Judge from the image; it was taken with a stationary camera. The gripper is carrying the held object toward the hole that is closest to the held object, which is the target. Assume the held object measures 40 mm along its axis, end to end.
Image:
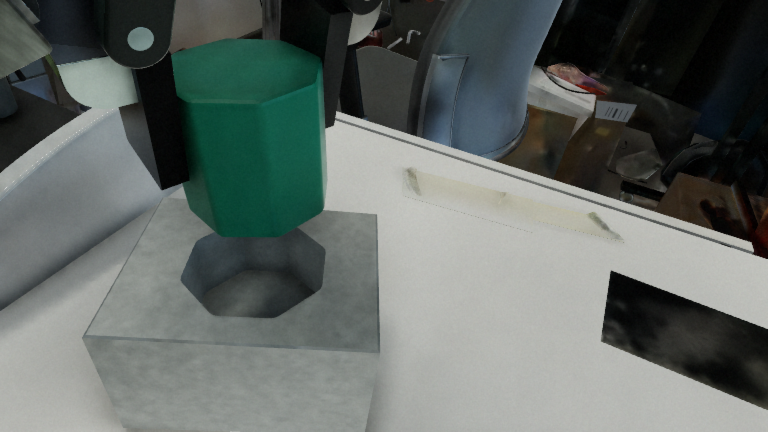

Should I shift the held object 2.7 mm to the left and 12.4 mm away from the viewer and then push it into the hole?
No. That move goes the wrong way. Tilt the held object's back end 5° to the right, pivoting on its leading end. Shift the held object 2.7 mm to the left and 12.4 mm toward the viewer. Then slide it straight in.

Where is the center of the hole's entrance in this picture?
(256, 263)

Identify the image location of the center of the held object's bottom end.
(261, 195)

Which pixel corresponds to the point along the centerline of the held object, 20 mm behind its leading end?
(252, 137)

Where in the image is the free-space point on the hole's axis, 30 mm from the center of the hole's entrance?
(251, 182)

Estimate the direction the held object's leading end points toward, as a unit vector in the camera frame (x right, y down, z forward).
[-0.04, 0.76, 0.65]

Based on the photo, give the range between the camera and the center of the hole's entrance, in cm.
14.7 cm

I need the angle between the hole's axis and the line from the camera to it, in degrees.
45°

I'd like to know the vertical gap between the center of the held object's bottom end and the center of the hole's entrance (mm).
16.4 mm

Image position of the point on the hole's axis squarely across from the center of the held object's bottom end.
(253, 222)

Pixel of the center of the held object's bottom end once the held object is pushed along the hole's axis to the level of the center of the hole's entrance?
(263, 235)
